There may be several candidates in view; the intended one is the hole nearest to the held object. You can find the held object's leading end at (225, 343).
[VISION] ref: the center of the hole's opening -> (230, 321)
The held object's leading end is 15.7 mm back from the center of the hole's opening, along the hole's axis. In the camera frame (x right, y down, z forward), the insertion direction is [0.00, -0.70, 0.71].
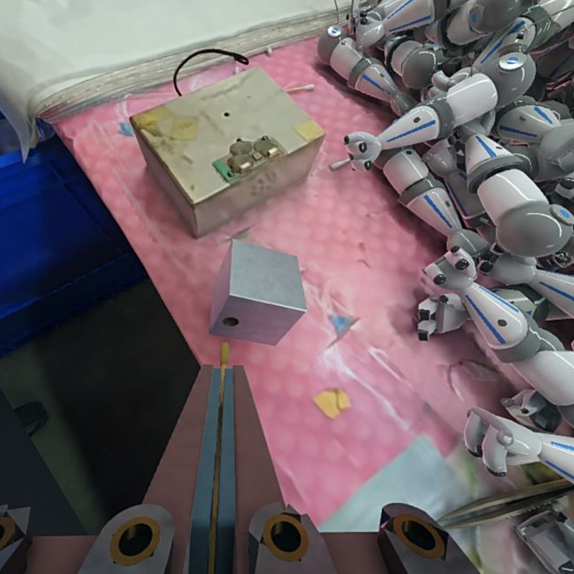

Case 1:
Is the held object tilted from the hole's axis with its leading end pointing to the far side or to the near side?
Far side
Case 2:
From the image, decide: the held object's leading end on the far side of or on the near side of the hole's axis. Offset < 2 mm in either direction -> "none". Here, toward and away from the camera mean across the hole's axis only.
Near side
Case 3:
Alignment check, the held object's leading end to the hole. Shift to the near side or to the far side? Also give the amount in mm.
Far side, 5.7 mm
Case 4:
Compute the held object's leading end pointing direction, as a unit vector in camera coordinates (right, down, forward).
[-0.02, -0.48, 0.88]
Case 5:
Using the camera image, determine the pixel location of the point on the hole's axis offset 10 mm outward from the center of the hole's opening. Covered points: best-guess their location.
(229, 338)
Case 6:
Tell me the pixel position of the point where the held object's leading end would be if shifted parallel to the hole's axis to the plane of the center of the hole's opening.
(226, 315)
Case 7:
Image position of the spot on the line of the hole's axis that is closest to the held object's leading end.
(229, 349)
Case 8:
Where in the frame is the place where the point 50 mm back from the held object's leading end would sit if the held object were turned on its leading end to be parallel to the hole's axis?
(217, 473)
